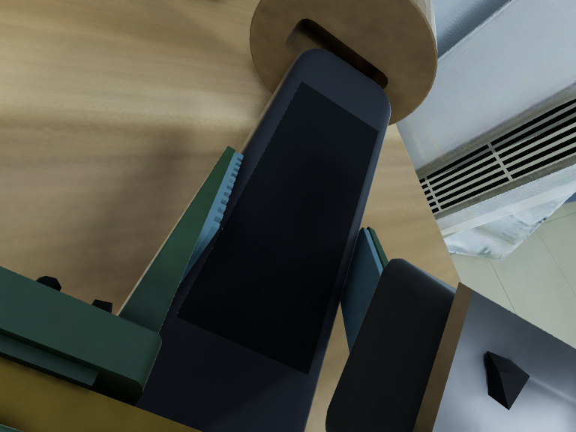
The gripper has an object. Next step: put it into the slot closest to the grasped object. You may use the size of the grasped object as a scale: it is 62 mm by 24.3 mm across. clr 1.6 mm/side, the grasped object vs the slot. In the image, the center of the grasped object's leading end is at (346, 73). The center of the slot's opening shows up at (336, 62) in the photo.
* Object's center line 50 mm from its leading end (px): (316, 147)
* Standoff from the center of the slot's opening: 4.3 mm
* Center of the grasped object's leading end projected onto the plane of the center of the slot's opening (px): (348, 69)
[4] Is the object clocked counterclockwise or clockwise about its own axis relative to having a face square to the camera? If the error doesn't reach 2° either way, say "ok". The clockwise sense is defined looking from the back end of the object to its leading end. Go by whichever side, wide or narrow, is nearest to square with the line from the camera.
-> Clockwise
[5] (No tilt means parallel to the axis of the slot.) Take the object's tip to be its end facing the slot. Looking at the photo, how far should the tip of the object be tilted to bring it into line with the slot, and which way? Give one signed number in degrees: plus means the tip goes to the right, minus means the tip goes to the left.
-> -2°
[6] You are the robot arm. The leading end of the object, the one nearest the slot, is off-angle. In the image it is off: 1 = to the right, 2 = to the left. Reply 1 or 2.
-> 1
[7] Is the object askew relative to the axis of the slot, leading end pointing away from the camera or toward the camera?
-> Toward
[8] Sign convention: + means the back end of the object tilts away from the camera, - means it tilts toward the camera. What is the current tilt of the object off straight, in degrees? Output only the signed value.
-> +16
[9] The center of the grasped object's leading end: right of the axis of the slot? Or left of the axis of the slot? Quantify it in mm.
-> Right, 8.3 mm
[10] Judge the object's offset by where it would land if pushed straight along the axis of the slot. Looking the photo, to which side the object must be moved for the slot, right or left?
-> Left
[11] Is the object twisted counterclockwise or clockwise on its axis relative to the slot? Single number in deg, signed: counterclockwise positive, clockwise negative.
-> 0
